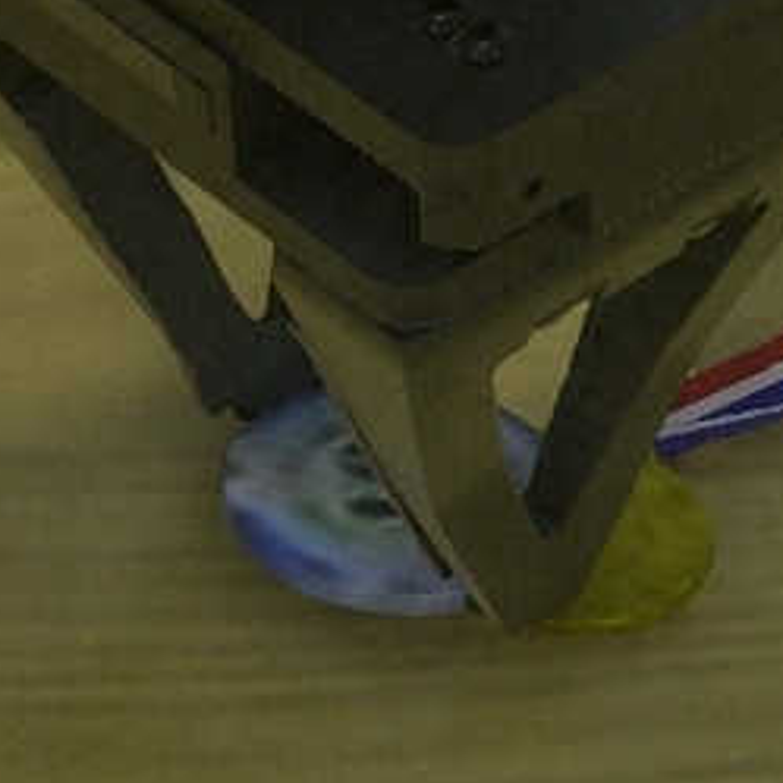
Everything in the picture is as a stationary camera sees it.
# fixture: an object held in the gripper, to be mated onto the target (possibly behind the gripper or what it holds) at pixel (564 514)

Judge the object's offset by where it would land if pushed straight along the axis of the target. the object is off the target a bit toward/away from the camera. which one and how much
toward, 4.8 mm
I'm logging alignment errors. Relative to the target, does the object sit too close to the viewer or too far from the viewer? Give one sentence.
It sits too close to the viewer.
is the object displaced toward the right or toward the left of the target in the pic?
toward the left
